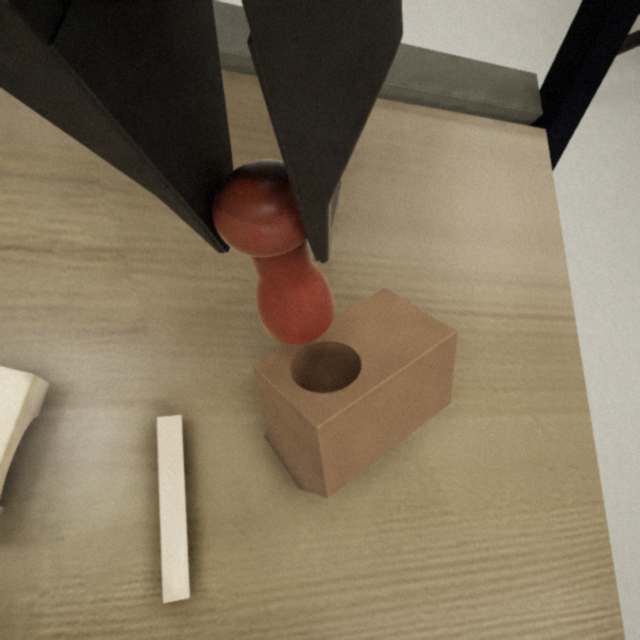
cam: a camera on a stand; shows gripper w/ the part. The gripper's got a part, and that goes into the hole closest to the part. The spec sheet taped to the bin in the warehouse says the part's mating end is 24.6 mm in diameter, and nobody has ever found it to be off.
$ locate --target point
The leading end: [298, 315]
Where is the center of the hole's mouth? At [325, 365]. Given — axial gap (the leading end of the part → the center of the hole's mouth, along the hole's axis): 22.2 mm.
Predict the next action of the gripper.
Tilt the part's back end 5 deg right and 14 deg away from the camera, pivoting on its leading end. Move the part 6.6 mm right and 3.0 mm towards the camera. Then guide it straight in.
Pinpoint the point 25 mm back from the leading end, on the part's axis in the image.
[283, 265]
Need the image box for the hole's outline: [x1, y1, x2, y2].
[290, 341, 361, 392]
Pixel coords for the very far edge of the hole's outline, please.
[321, 341]
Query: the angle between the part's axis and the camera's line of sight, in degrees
38
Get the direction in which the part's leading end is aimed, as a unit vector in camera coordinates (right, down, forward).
[0.14, 0.57, 0.81]
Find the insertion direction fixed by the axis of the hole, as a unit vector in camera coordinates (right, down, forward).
[0.09, 0.76, 0.64]
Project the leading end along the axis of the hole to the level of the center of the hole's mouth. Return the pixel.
[306, 362]
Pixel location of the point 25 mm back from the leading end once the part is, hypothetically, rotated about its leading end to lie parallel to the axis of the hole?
[288, 251]
